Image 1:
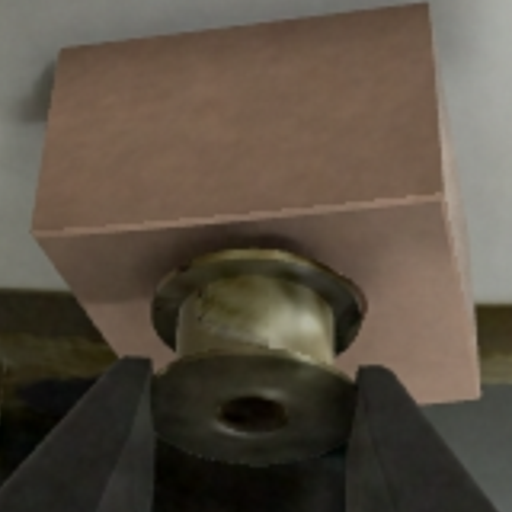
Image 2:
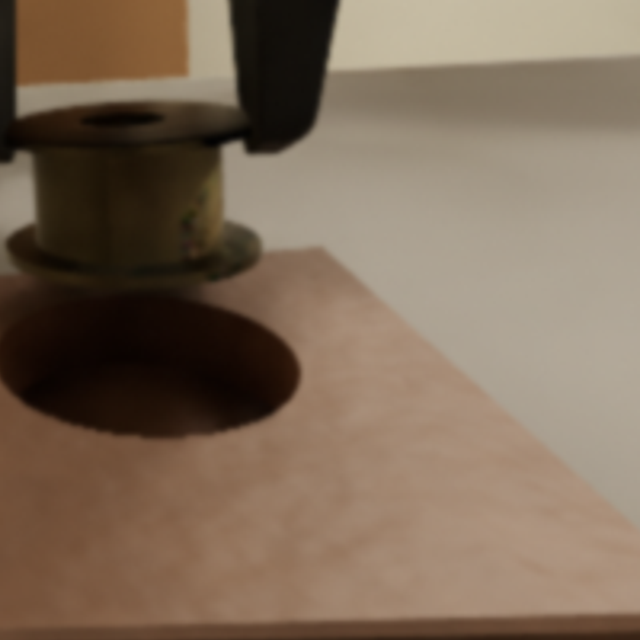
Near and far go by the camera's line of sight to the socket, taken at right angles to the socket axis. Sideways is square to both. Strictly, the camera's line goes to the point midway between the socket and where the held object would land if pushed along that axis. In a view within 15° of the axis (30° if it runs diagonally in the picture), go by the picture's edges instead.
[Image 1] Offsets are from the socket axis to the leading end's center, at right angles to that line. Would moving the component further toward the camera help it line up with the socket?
No

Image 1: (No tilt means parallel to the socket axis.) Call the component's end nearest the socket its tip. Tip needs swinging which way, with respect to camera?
Toward the camera.
